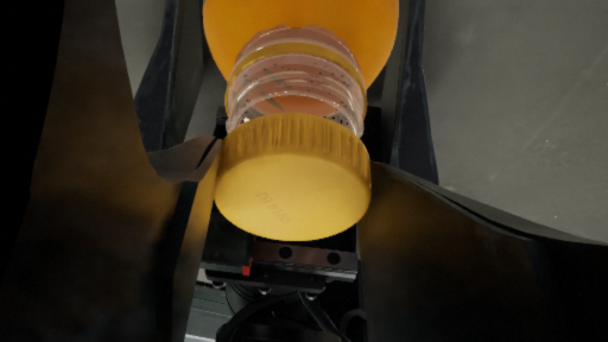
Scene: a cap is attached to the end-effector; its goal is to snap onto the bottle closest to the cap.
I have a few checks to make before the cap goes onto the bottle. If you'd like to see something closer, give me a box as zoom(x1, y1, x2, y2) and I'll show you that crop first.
zoom(210, 0, 450, 240)
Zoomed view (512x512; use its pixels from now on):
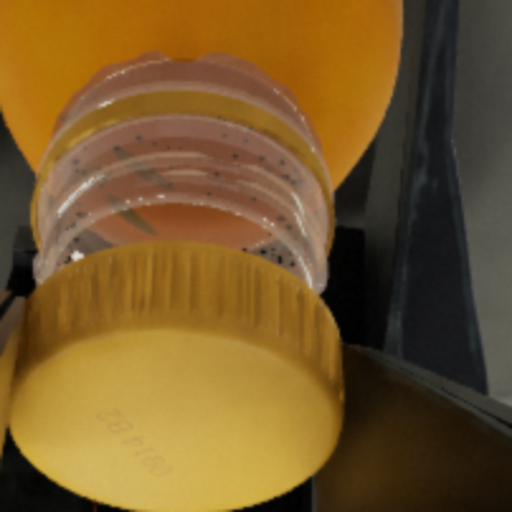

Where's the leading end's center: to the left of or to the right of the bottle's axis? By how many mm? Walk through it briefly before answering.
Leading end at [177, 354], bottle at [178, 299]
Gap along the axis ≈ 4.6 mm
Pushed straight on, it lands at [178, 326]
Its miss has a component of 1.6 px to the right
Scale that way ≈ 7.98 px/mm
Offset = 1.6 / 7.98 = 0.2 mm
So: right, 0.2 mm

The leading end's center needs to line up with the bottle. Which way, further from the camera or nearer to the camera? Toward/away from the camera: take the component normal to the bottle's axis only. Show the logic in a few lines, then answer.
Leading end at [177, 354], bottle at [178, 299]
Gap along the axis ≈ 4.6 mm
Pushed straight on, it lands at [178, 326]
Its miss has a component of 27.6 px further from the camera
Scale that way ≈ 5.31 px/mm
Offset = 27.6 / 5.31 = 5.2 mm
So: nearer

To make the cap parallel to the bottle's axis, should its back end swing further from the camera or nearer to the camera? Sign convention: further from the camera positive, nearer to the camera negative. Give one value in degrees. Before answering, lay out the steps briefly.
If it were straight, the cap would be seen about 51° from end-on
It's seen about 51° from end-on
Its back end leans 51 - 51 = 0°
So: 0
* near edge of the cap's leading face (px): [183, 239]
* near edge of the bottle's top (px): [184, 193]
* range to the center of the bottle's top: 13.1 cm
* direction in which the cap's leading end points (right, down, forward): [0.02, -0.79, 0.62]
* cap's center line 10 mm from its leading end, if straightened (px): [173, 419]
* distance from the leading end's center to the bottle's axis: 5.2 mm
